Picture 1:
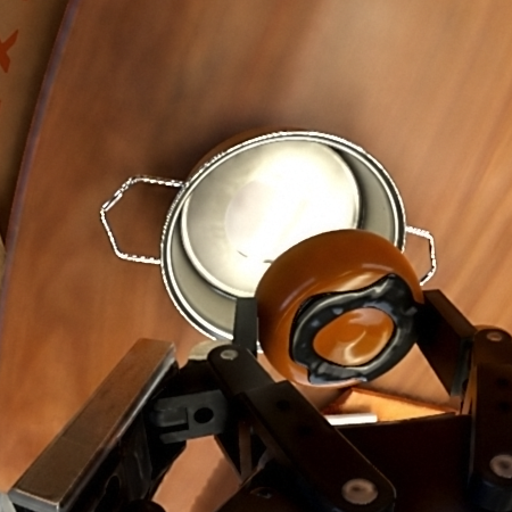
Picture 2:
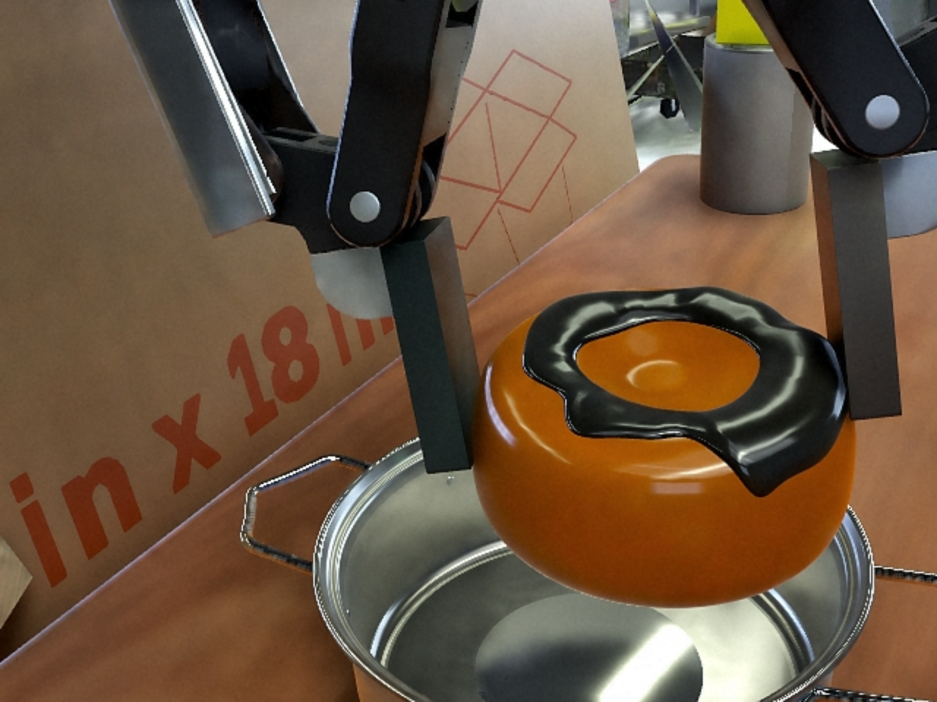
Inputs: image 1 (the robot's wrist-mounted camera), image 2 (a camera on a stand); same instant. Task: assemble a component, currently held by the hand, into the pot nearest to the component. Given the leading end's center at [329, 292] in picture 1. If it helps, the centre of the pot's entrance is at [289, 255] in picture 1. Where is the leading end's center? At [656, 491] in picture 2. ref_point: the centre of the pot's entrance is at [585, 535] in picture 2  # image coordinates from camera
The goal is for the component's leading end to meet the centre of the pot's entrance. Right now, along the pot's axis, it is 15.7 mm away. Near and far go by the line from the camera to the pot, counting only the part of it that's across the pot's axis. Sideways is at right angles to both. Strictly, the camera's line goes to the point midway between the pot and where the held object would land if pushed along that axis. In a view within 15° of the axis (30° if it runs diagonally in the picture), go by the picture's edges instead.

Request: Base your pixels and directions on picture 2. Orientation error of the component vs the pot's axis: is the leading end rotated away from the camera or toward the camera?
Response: Away

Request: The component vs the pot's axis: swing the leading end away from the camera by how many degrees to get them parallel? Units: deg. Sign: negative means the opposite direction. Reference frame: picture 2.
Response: -4

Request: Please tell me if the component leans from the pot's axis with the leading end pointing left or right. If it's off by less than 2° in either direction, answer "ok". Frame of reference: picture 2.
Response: ok

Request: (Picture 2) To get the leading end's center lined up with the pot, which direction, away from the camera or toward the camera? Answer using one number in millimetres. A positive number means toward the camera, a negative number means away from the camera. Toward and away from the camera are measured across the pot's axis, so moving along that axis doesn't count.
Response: -8.6

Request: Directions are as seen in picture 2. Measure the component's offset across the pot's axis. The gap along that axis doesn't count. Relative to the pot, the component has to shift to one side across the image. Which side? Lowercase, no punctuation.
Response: left

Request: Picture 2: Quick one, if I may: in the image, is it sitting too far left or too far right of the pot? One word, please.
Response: right
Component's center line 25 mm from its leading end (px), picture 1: [351, 337]
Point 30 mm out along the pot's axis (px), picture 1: [308, 299]
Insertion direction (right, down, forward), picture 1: [-0.17, -0.34, 0.93]
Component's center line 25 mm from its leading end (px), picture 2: [661, 364]
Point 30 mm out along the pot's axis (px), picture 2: [583, 391]
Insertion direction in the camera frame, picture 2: [0.06, 0.89, 0.45]
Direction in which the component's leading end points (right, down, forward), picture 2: [0.06, 0.85, 0.52]
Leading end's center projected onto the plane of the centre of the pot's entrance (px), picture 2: [654, 567]
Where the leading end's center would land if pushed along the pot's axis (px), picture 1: [318, 271]

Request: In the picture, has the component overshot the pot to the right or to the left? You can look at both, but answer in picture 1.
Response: It has overshot to the right.

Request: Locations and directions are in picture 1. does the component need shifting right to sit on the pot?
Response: no
